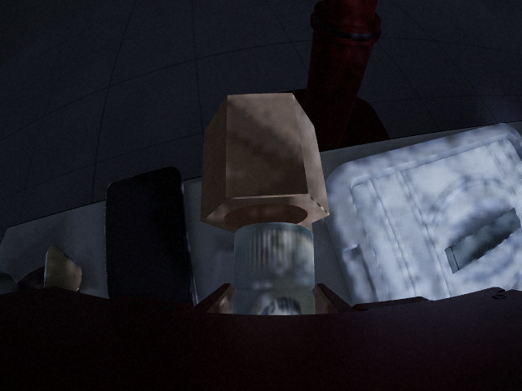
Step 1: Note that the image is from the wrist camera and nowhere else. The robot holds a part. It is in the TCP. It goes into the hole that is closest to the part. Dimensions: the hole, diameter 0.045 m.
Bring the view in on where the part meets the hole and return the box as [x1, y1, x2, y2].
[210, 180, 370, 340]
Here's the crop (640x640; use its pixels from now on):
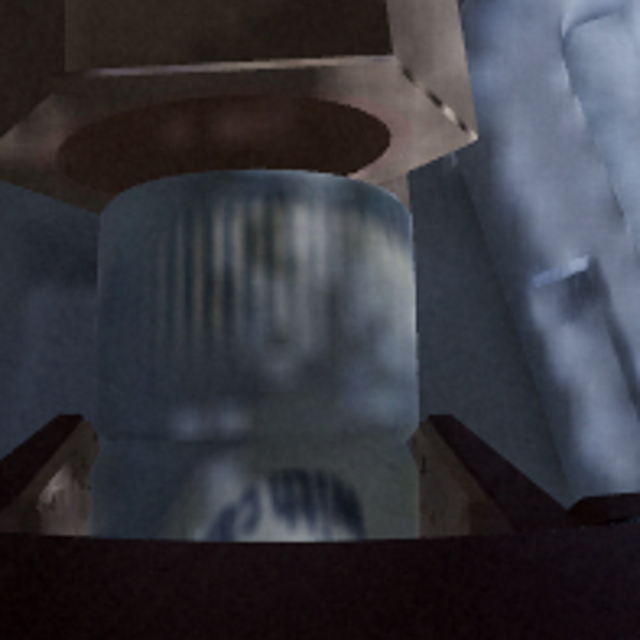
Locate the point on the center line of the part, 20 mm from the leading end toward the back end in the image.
(255,356)
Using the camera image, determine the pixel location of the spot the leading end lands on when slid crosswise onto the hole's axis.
(226,203)
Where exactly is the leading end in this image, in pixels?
(255,210)
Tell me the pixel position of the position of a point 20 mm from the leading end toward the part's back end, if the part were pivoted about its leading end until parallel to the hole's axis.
(266,356)
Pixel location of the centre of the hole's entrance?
(223,156)
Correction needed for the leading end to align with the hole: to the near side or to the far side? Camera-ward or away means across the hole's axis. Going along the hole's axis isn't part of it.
Near side
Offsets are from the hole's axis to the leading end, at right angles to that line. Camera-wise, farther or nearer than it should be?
Farther
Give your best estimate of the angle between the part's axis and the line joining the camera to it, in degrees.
75
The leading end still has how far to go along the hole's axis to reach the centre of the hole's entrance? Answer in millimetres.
6.5 mm
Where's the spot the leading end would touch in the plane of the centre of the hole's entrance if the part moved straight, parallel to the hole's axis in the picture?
(252,164)
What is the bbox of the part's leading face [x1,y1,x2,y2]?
[103, 165, 407, 244]
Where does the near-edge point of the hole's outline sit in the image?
(217,96)
